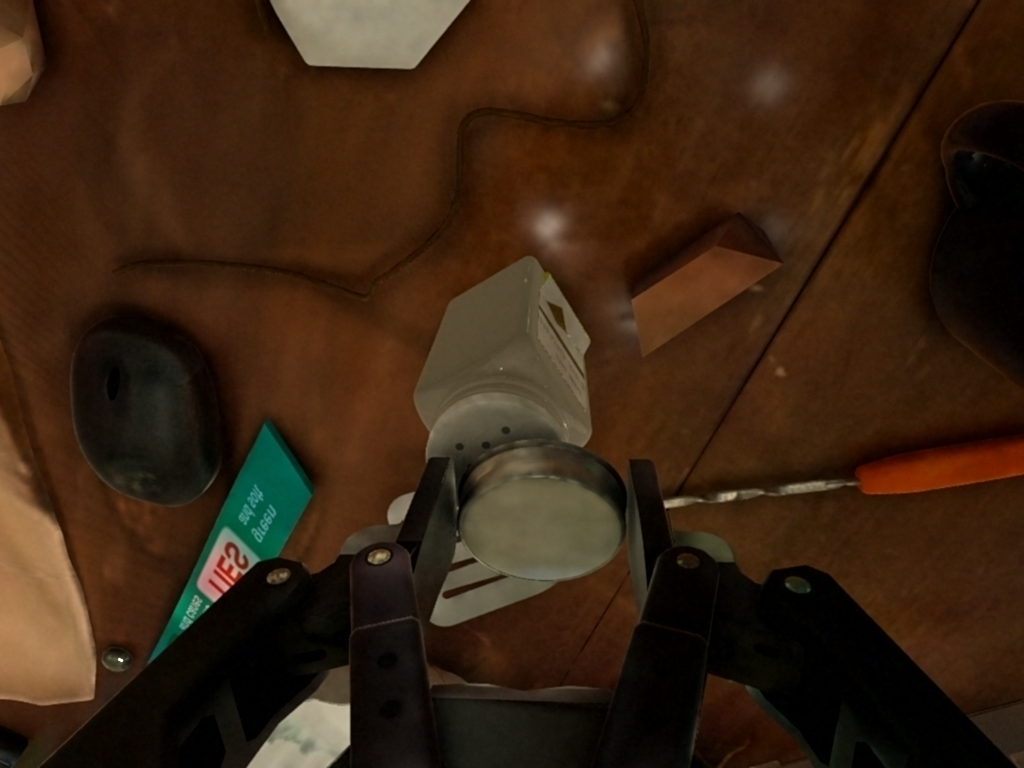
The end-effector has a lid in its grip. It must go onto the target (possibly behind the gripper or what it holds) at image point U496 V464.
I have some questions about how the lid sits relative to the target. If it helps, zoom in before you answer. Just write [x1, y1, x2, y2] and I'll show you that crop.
[320, 300, 750, 730]
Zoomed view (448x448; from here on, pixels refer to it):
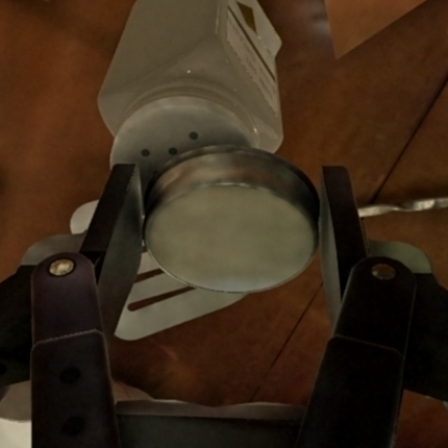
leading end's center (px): (231, 207)
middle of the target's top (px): (183, 171)
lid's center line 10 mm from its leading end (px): (230, 239)
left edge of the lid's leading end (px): (143, 200)
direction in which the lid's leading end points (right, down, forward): [0.06, -0.63, 0.78]
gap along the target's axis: 6.8 mm
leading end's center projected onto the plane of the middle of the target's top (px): (231, 191)
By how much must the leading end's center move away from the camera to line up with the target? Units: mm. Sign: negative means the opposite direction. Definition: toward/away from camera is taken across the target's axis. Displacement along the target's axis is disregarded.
-5.0
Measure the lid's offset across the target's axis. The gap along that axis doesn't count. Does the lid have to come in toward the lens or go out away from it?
in
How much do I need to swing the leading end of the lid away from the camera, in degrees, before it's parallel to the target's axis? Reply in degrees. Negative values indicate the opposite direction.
10.2
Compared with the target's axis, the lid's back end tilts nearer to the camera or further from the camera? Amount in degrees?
10.2° further
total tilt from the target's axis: 10.2°
